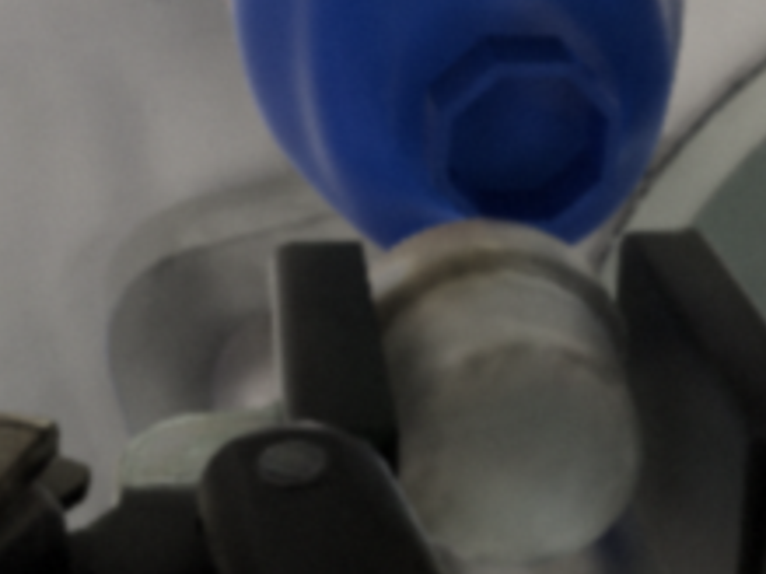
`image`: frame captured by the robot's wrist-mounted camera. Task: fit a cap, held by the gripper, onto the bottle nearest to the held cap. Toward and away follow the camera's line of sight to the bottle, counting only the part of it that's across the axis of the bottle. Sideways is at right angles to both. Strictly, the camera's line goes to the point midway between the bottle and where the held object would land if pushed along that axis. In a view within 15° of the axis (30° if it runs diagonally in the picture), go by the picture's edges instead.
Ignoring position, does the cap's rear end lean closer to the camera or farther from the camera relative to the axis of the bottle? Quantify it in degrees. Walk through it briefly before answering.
If it were straight, the cap would be seen about 30° from end-on
It's seen about 22° from end-on
Its rear end leans 30 - 22 = 8° closer to the camera, so its leading end points farther from the camera
Answer: 8° closer
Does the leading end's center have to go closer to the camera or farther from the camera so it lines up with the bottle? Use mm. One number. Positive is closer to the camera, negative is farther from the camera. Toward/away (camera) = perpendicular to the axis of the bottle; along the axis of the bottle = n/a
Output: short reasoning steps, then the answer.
Leading end at (474, 351), bottle at (528, 150)
Gap along the axis ≈ 31.3 mm
Pushed straight on, it lands at (423, 204)
Its miss has a component of 9.0 px farther from the camera
Scale that way ≈ 8.94 px/mm
Offset = 9.0 / 8.94 = 1.0 mm
Answer: 1.0
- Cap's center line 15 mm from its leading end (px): (501, 416)
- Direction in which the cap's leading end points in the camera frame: [0.00, -0.34, 0.94]
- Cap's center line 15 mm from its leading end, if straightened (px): (505, 439)
